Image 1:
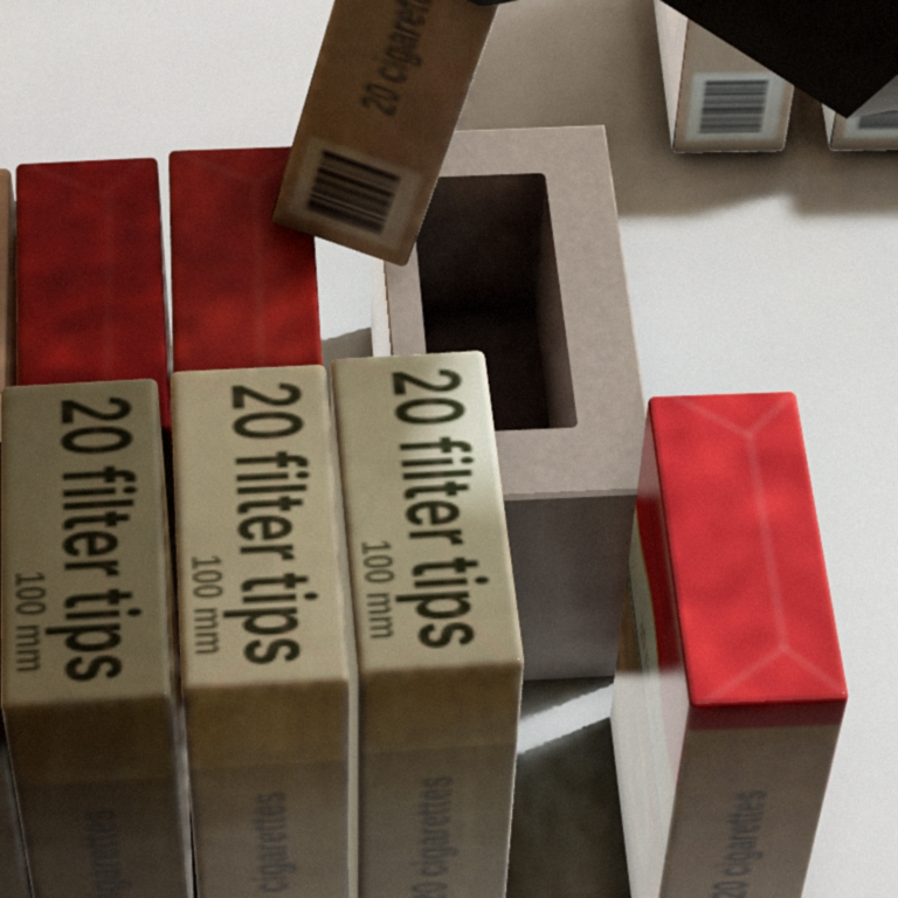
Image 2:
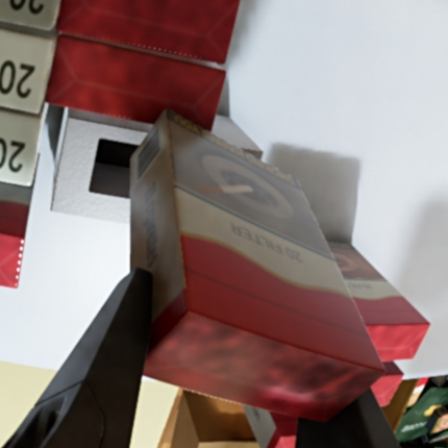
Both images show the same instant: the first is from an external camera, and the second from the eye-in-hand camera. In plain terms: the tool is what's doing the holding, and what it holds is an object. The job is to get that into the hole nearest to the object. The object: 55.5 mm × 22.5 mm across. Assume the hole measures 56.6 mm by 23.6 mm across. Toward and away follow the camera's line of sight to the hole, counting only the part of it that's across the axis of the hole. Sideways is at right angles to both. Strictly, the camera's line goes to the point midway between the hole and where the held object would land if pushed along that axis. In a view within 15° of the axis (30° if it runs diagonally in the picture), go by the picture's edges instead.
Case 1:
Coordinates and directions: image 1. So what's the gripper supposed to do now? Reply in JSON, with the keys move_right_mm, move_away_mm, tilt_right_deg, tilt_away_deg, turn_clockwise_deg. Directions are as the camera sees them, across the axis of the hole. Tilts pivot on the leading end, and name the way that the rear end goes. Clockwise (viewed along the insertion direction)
{"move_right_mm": 18.9, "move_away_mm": -8.0, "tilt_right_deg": -12, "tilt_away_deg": 3, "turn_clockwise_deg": -18}

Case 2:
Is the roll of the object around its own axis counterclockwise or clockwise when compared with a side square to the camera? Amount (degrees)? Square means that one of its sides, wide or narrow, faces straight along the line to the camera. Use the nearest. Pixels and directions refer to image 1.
clockwise, 1.4 degrees
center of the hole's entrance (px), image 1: (491, 298)
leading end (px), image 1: (382, 123)
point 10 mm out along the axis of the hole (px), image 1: (493, 259)
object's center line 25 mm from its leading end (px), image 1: (415, 19)
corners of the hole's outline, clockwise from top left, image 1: (409, 177), (545, 172), (578, 427), (433, 434)
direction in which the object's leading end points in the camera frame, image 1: [-0.23, 0.56, 0.80]
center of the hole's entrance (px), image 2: (162, 177)
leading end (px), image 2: (216, 169)
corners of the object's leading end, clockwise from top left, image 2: (165, 106), (297, 179), (260, 223), (129, 158)
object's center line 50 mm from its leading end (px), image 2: (240, 267)
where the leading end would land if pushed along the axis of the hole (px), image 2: (196, 139)
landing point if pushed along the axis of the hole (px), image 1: (380, 259)
